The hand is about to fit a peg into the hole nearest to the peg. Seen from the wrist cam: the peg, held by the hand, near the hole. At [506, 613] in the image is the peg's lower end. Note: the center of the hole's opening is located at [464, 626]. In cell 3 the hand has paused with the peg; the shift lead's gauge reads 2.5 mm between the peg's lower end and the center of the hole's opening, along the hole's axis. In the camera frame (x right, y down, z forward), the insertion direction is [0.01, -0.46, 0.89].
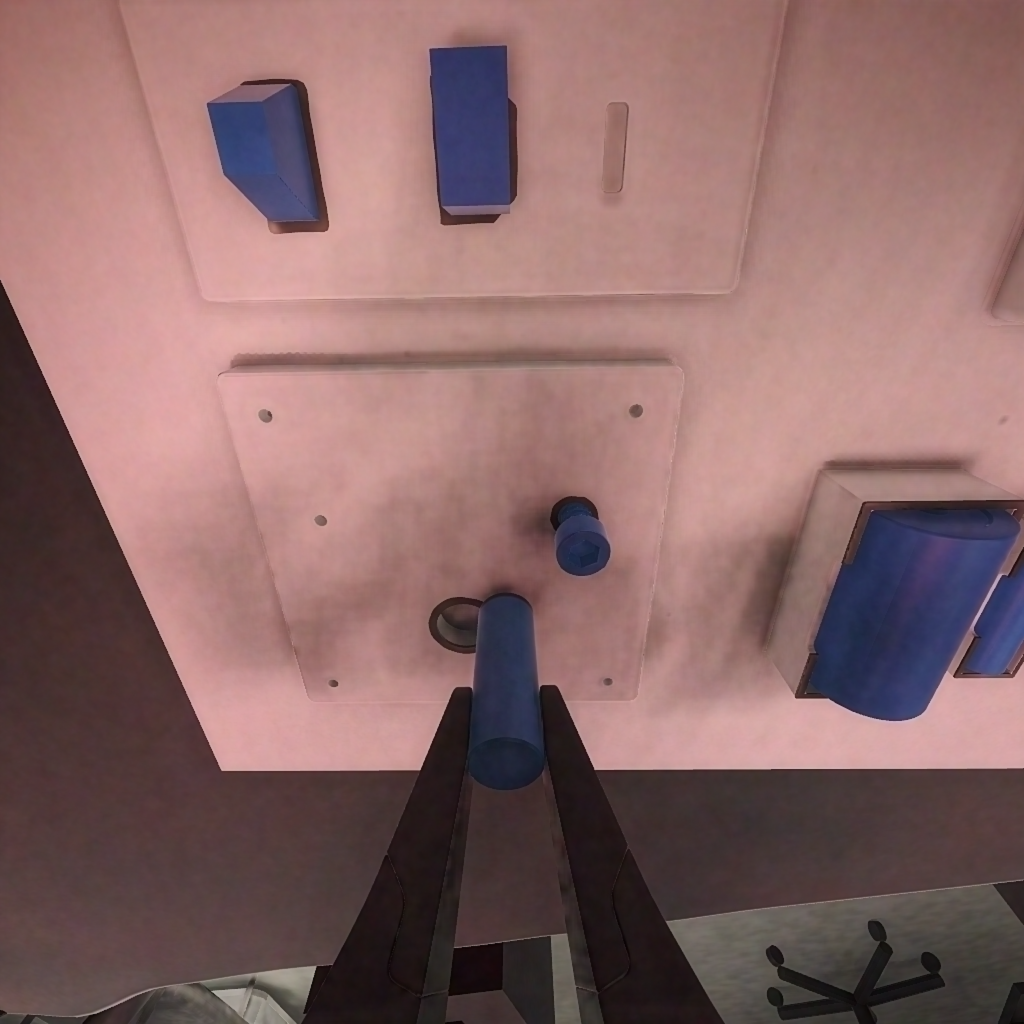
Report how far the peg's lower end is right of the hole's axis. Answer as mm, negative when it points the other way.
+12.0

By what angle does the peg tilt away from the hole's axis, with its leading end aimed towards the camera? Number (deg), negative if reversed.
-1

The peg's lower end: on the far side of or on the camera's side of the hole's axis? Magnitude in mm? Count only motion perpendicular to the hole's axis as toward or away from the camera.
camera's side, 8.1 mm

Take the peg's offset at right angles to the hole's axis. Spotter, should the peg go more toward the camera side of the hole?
No

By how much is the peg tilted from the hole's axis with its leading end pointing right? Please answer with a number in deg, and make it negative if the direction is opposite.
-1

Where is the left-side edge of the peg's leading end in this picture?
[478, 611]

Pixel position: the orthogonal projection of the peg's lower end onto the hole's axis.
[464, 632]

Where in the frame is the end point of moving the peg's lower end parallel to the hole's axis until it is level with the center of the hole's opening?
[506, 608]
